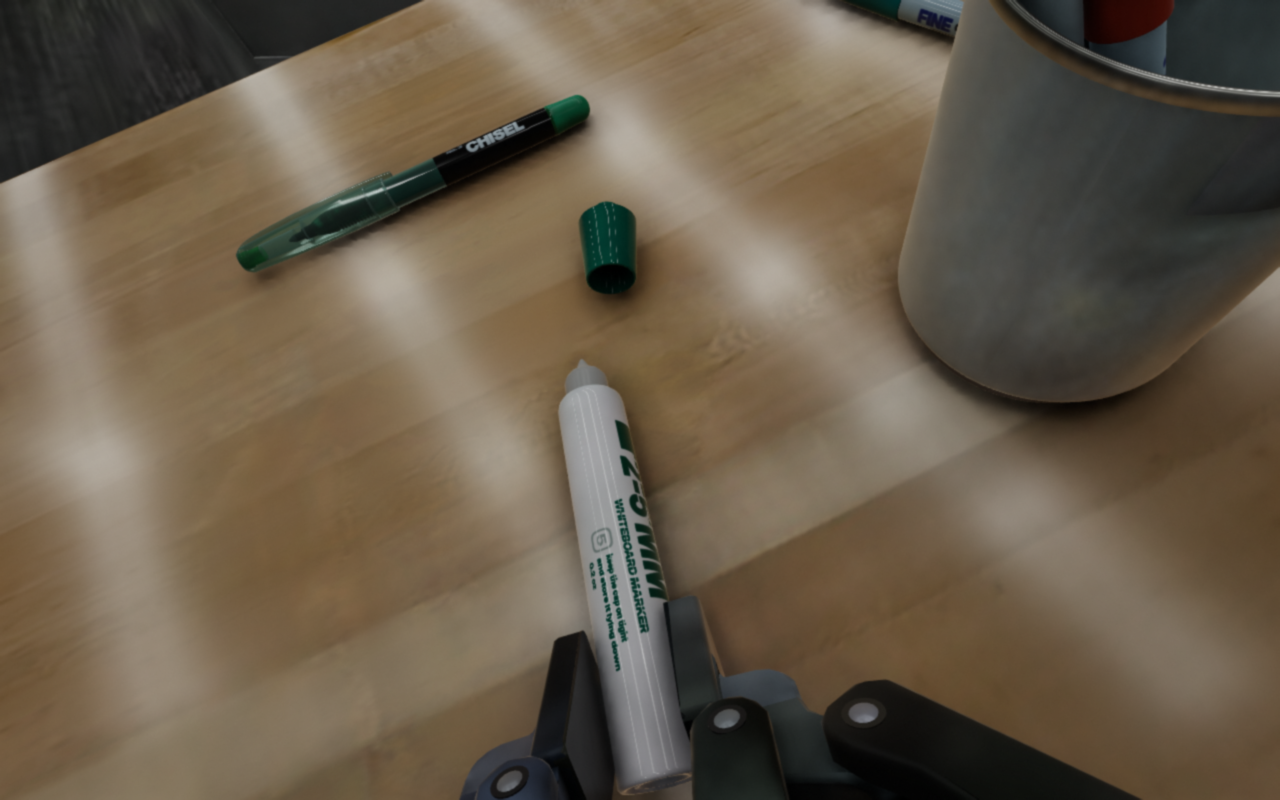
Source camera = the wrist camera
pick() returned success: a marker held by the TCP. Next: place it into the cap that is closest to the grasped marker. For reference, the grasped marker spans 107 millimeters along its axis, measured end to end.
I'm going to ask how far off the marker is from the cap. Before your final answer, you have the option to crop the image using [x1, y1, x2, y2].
[360, 170, 750, 560]
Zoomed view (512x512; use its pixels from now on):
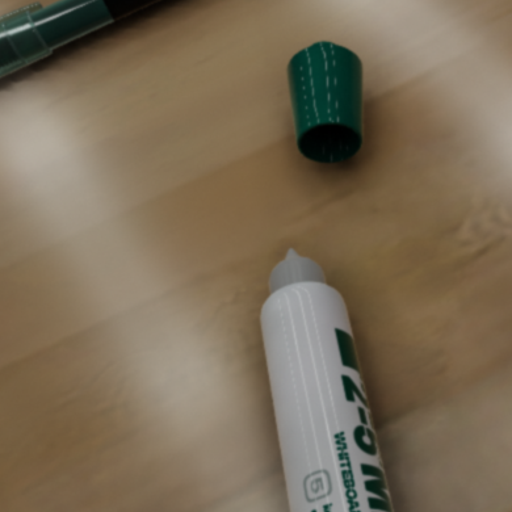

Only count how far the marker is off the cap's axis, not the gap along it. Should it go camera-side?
Yes.

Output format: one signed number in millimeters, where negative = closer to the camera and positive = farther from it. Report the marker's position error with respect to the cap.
2

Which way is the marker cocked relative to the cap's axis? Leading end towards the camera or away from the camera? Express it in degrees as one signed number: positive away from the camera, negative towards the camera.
+9

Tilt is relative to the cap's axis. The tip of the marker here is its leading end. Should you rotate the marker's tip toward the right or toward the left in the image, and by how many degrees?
Toward the right, 7°

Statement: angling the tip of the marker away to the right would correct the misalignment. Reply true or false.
true
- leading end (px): [290, 250]
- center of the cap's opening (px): [329, 143]
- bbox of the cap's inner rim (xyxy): [299, 124, 359, 161]
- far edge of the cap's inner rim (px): [330, 162]
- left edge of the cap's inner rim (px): [299, 145]
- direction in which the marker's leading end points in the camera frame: [-0.20, -0.79, 0.59]
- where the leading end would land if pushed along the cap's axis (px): [286, 152]
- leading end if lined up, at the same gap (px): [336, 241]
